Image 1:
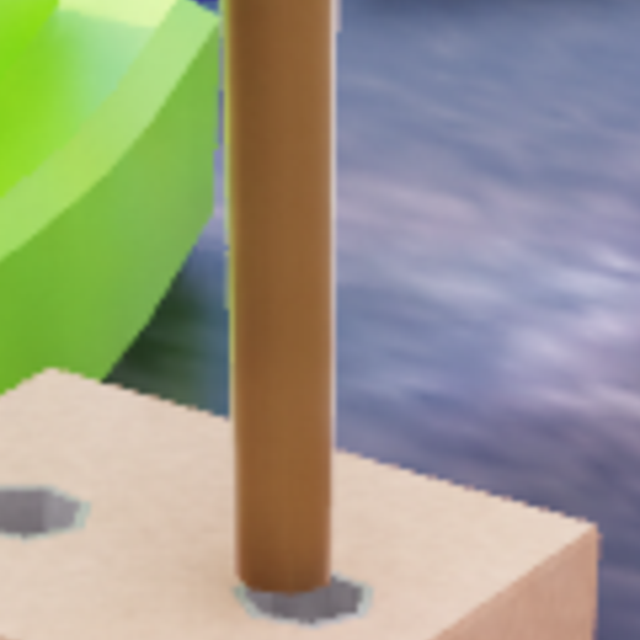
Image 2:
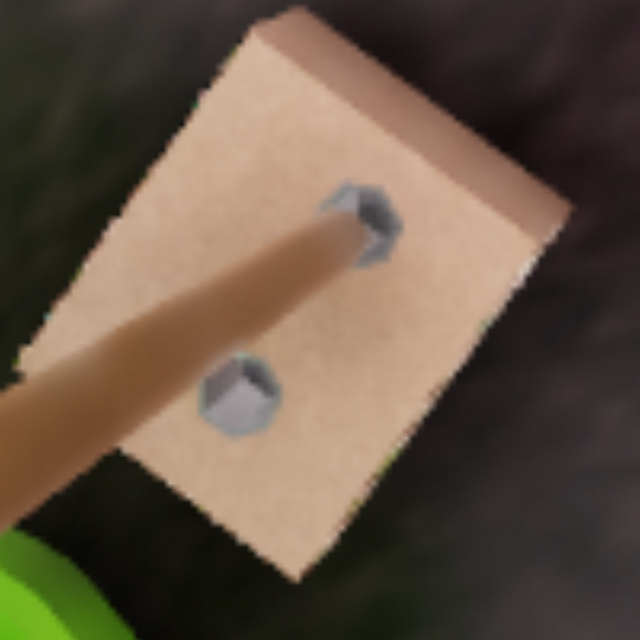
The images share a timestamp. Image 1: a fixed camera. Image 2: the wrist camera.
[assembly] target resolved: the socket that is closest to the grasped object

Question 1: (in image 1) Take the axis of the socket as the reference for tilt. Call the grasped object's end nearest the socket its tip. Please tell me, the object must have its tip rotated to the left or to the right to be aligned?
To the left.
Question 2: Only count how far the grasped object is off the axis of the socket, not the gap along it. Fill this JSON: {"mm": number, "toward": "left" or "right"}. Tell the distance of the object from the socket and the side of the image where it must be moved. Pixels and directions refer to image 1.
{"mm": 1, "toward": "right"}
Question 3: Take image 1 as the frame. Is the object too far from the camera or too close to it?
Too far from the camera, by 1 mm.
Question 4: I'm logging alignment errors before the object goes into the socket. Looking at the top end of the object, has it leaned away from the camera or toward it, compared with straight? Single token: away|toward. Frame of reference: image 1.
away
